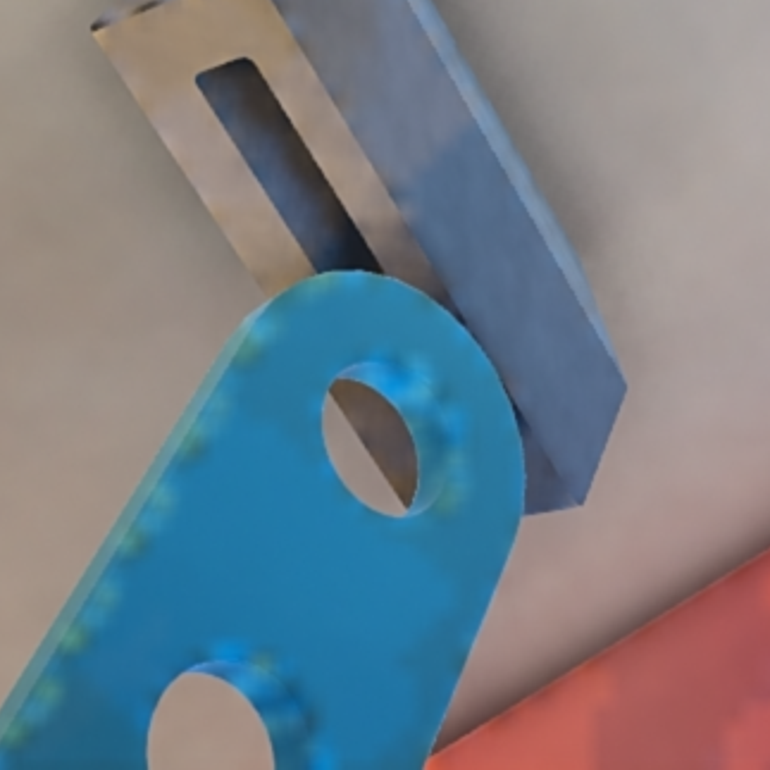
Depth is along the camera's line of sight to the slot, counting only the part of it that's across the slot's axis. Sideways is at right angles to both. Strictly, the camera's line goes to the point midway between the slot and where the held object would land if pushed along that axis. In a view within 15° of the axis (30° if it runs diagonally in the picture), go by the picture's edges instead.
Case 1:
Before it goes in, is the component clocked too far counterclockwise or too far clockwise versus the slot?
counterclockwise
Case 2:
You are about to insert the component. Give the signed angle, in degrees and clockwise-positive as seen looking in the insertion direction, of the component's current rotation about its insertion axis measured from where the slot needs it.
-16°
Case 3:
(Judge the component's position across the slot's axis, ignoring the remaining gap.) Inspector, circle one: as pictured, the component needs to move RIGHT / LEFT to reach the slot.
Left
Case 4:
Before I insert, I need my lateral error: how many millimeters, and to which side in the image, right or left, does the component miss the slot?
18.9 mm, right
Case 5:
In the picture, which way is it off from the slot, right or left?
right
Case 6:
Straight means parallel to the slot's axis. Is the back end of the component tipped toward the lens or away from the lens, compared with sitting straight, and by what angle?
Away from the lens, 7°
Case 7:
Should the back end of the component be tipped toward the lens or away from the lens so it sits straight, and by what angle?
Toward the lens, 7°
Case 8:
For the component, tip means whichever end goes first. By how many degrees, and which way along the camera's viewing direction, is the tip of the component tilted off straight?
7° toward the camera
